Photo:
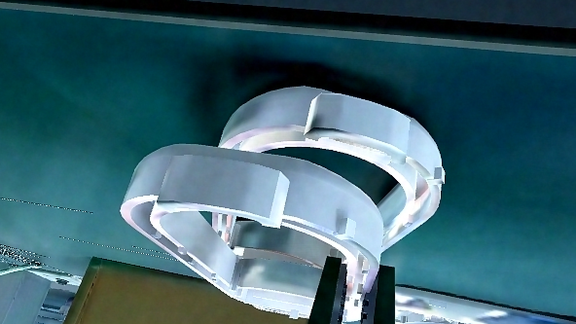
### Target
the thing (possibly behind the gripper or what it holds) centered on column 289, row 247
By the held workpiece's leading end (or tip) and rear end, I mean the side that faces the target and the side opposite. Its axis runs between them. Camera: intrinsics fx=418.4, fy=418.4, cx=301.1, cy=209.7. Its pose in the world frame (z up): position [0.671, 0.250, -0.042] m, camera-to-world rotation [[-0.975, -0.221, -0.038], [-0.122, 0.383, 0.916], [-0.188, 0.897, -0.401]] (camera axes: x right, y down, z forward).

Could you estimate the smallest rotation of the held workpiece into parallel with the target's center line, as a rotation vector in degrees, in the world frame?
[4, 0, 0]
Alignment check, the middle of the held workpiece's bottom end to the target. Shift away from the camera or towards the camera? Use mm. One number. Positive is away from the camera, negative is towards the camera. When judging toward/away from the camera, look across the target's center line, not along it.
11.2
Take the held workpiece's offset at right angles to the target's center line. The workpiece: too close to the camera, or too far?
Too close
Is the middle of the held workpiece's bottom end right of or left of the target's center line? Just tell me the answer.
left
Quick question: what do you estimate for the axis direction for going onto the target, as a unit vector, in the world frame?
[0.00, 0.00, -1.00]
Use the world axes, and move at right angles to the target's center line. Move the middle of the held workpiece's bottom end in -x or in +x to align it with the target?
-x
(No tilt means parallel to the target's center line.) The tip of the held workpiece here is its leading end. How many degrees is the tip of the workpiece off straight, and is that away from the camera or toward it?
4°, toward the camera
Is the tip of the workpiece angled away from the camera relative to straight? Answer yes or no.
no
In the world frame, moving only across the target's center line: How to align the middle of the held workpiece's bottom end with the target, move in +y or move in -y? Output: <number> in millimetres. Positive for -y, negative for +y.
-11.2
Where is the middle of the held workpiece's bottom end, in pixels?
[285, 251]
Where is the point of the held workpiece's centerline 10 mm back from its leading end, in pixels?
[280, 277]
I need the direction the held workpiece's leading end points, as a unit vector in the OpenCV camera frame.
[0.19, -0.92, 0.34]
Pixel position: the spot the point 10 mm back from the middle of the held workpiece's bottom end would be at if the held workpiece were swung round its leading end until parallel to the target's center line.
[280, 277]
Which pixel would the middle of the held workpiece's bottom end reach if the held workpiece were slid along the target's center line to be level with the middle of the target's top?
[288, 237]
